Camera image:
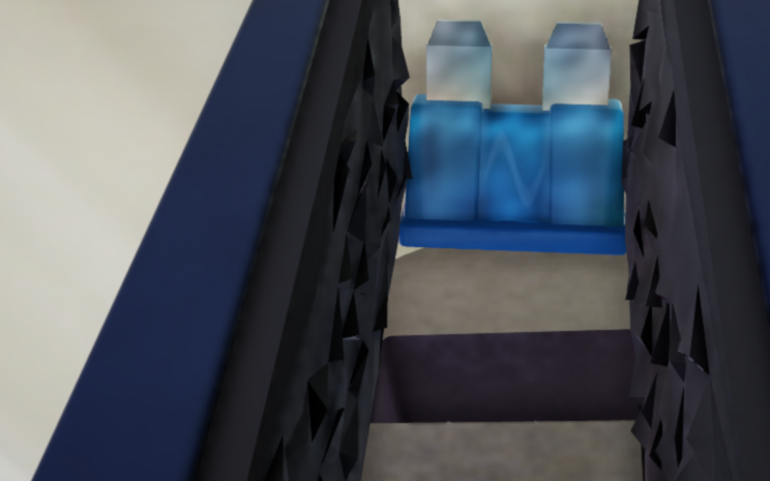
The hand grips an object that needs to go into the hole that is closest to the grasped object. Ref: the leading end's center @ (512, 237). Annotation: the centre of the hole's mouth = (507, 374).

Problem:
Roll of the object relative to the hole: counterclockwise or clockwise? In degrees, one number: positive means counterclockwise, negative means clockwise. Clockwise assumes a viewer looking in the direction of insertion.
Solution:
3
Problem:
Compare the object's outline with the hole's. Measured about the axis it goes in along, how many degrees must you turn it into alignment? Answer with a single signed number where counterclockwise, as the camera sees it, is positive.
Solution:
-3 degrees
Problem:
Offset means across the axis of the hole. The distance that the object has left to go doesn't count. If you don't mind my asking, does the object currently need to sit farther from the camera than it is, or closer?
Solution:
closer
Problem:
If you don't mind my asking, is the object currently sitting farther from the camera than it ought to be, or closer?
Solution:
farther
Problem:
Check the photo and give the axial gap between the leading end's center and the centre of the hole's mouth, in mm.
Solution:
12.3 mm
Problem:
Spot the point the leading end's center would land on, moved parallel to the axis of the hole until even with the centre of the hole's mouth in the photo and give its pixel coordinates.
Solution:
(527, 346)
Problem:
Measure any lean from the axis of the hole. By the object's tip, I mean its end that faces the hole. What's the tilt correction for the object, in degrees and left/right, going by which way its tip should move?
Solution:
9° right
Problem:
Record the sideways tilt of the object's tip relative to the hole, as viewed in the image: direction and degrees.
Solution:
Left, 9°
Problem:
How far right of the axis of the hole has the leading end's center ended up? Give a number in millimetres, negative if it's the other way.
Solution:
2.1
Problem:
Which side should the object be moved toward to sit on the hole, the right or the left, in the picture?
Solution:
left
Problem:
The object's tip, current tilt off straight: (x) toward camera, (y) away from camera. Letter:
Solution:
x
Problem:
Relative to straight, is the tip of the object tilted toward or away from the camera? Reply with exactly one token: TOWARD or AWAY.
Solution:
TOWARD
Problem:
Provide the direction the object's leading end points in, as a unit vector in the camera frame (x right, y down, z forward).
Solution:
[0.00, 0.92, 0.39]
